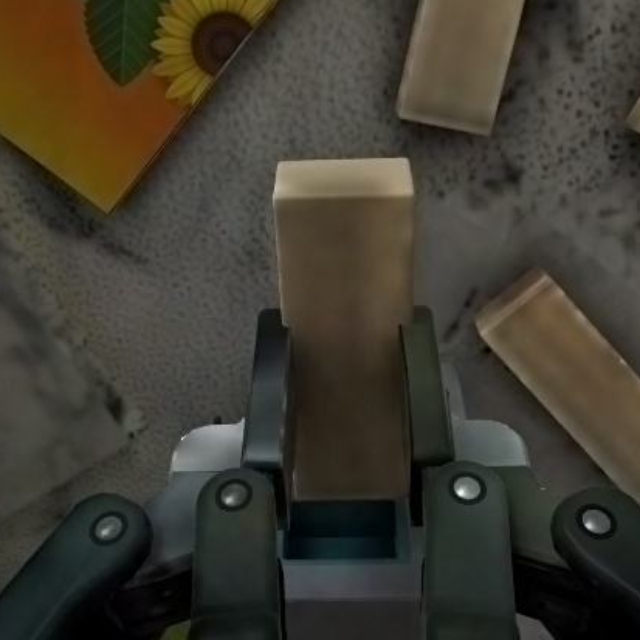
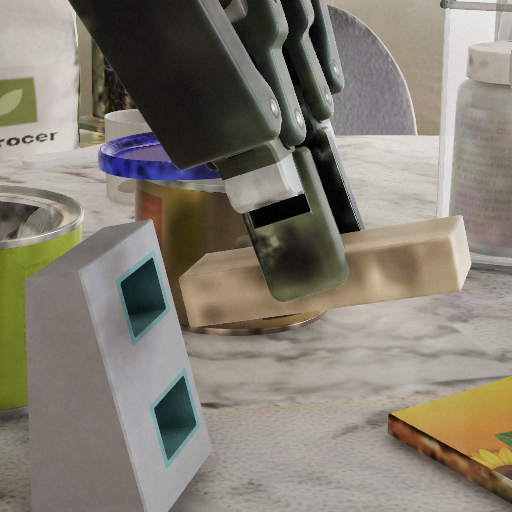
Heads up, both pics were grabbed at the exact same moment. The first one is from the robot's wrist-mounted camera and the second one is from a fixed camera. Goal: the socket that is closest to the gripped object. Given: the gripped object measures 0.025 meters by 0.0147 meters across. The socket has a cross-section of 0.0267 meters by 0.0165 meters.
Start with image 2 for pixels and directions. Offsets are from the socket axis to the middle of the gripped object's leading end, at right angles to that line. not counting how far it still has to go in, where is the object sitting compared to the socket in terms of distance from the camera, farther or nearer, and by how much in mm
nearer, 3.0 mm
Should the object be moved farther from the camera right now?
Yes
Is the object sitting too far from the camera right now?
No
